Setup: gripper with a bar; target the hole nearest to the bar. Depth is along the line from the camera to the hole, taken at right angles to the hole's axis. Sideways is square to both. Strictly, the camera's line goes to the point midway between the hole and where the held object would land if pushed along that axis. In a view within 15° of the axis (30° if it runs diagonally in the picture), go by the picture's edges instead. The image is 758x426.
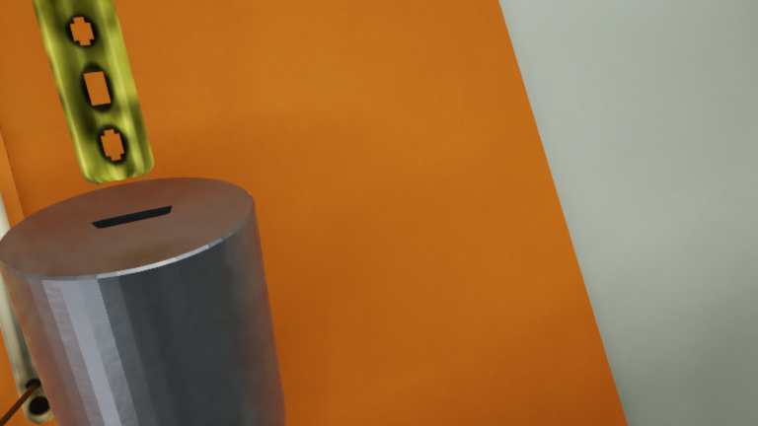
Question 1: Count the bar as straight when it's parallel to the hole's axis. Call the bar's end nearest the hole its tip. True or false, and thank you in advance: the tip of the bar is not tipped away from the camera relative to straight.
True
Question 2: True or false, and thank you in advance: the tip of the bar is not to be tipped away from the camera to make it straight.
False
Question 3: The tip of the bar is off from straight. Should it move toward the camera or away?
away
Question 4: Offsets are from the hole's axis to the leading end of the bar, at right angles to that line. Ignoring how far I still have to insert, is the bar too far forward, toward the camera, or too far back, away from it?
It's too far forward.
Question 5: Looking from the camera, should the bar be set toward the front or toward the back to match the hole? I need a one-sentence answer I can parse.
It should be set toward the back.
